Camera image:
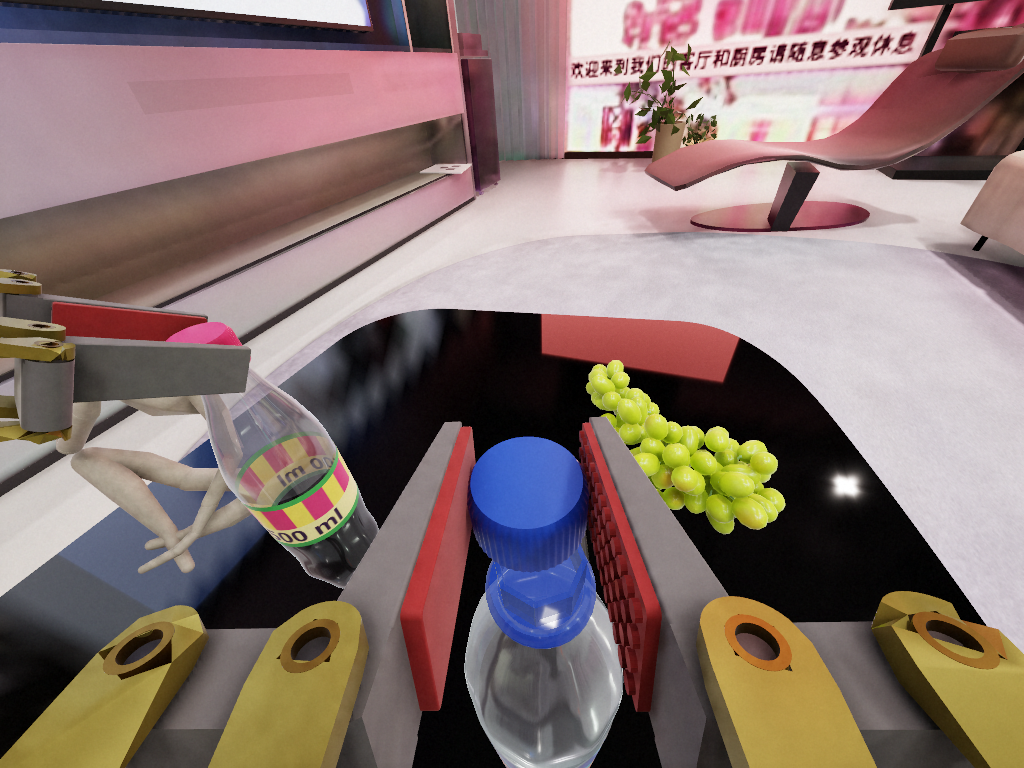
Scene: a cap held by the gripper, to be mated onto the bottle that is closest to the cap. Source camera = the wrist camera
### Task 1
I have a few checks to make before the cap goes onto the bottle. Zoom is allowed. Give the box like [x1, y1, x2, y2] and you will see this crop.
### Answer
[400, 460, 630, 690]
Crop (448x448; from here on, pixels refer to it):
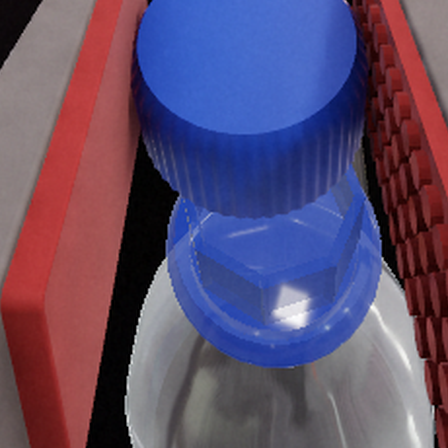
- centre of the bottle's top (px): [270, 187]
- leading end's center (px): [251, 107]
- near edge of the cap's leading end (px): [256, 219]
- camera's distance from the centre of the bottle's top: 10.9 cm
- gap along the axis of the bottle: 7.2 mm
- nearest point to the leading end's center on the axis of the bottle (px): [269, 160]
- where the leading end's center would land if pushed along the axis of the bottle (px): [253, 135]
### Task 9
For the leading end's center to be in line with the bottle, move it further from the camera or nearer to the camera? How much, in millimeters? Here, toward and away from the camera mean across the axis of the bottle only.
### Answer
nearer, 7.7 mm
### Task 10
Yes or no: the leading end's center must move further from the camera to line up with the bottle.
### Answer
no
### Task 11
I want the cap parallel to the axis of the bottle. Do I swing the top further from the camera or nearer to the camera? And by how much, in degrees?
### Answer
nearer, 1.4 deg
